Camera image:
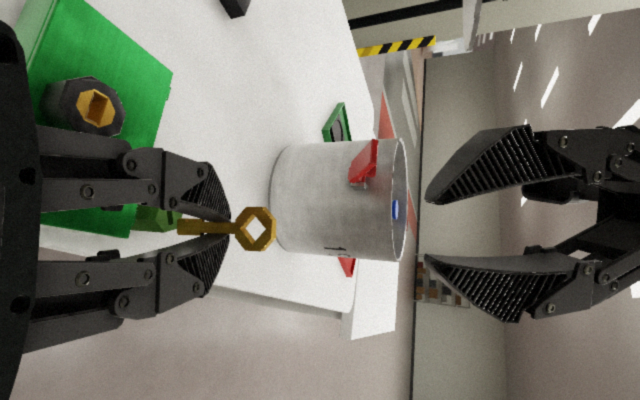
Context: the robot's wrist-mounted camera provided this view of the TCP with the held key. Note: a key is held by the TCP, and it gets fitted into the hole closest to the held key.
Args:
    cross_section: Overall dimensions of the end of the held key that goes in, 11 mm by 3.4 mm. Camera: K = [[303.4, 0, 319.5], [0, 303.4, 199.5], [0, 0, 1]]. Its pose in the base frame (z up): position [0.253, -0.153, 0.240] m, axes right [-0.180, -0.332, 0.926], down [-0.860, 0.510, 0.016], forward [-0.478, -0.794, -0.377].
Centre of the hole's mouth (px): (170, 216)
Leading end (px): (177, 226)
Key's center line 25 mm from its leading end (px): (206, 227)
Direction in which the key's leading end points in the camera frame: [-0.92, 0.01, 0.38]
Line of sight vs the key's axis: 42°
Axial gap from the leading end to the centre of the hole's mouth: 4.5 mm
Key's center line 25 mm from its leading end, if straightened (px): (206, 228)
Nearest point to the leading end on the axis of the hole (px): (175, 216)
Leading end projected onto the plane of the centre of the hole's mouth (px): (172, 226)
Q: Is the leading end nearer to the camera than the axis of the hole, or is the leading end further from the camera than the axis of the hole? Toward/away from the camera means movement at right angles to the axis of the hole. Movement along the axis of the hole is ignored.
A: Further
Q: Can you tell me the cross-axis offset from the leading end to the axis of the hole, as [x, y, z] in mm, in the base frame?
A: [7.0, -1.7, 0.0]
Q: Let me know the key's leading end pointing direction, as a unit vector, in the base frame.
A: [-0.03, 0.01, -1.00]
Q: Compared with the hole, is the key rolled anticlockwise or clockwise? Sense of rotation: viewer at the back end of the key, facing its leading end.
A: Clockwise
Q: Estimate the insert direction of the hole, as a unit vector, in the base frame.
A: [0.00, 0.00, -1.00]
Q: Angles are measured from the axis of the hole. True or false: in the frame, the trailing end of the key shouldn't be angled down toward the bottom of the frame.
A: False
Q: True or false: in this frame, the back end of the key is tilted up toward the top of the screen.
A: True
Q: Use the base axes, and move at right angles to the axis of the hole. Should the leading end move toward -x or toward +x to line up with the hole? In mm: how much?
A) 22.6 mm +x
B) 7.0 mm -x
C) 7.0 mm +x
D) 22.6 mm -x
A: C
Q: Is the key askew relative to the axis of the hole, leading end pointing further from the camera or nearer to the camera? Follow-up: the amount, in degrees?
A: Further, 1°
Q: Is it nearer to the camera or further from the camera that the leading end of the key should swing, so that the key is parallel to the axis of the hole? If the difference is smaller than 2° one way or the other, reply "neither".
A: neither
